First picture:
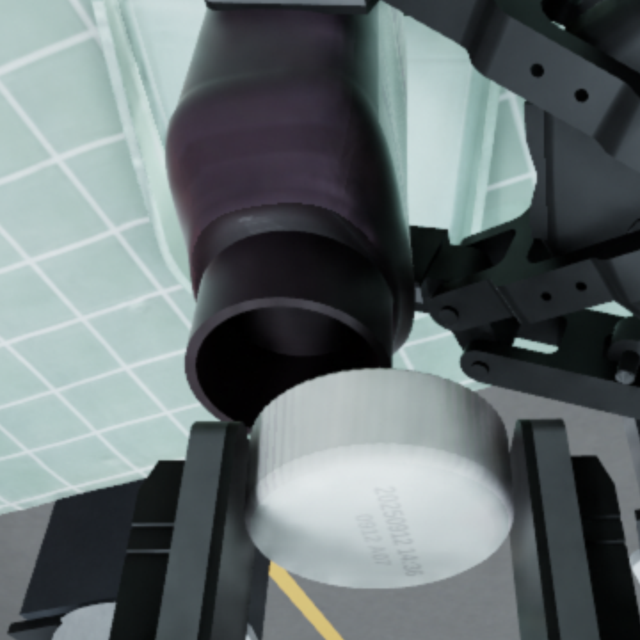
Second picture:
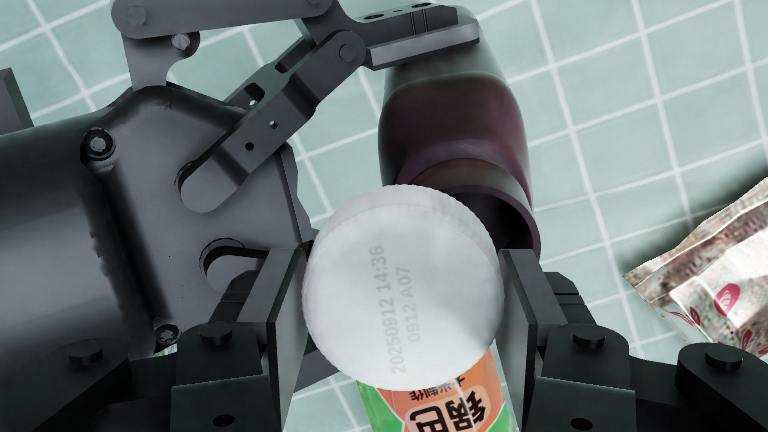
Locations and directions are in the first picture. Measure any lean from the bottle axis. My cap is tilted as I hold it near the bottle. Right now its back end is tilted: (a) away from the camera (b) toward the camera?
a
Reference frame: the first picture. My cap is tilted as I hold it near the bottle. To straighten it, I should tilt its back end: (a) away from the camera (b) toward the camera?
b
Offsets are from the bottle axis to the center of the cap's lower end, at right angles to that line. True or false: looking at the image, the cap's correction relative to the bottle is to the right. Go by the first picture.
False
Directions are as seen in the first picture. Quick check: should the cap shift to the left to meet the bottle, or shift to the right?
It should shift to the left.
